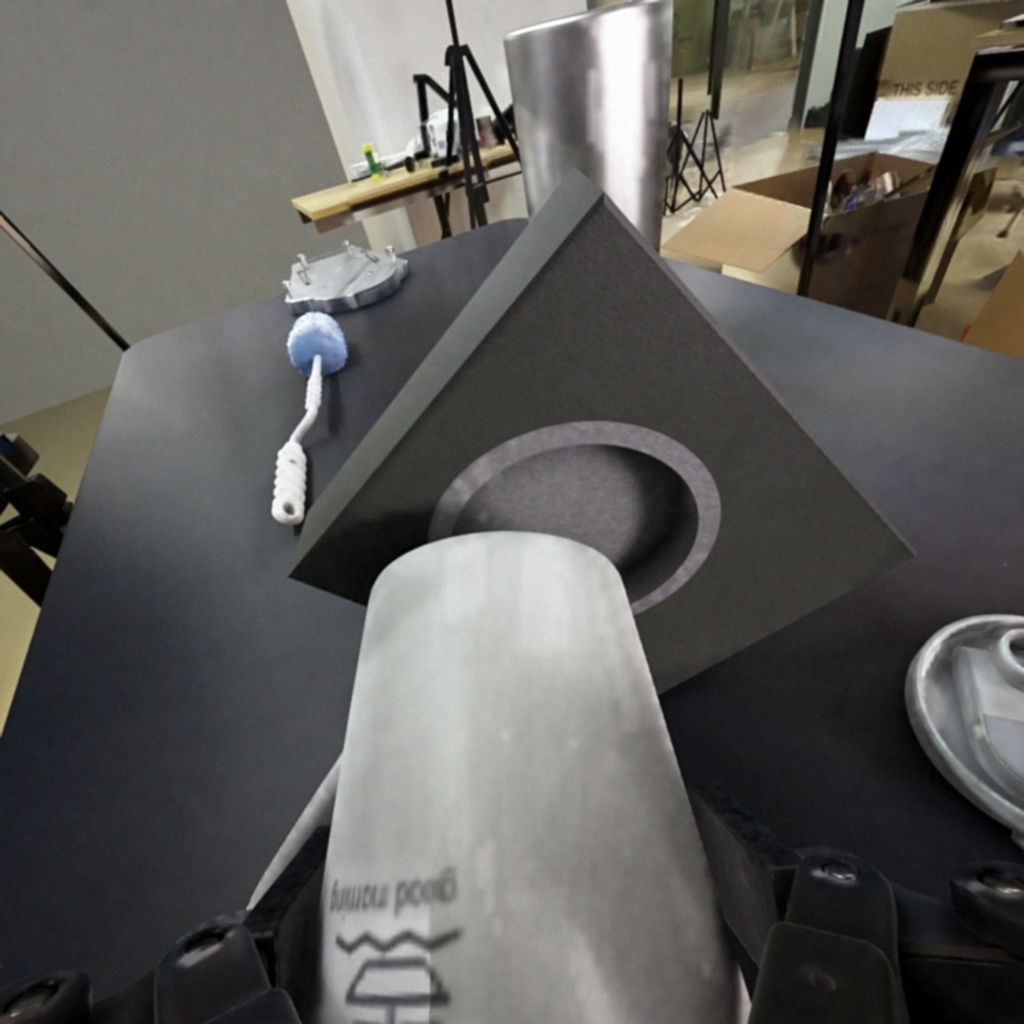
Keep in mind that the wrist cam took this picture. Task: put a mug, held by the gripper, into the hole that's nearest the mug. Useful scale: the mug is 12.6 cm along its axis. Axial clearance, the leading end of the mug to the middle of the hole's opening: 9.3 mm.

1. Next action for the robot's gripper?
Swing the mug's rear end 2.4° right and 12.1° towards the camera, pivoting on its leading end. Move the mug 24.8 mm right and 4.0 mm towards the camera. Then guide it straight in.
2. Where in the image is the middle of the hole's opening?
(575, 547)
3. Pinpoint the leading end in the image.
(498, 594)
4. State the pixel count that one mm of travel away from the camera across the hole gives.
2.3
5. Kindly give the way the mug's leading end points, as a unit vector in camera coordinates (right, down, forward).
[-0.08, -0.81, 0.57]
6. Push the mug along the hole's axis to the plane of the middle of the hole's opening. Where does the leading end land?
(496, 570)
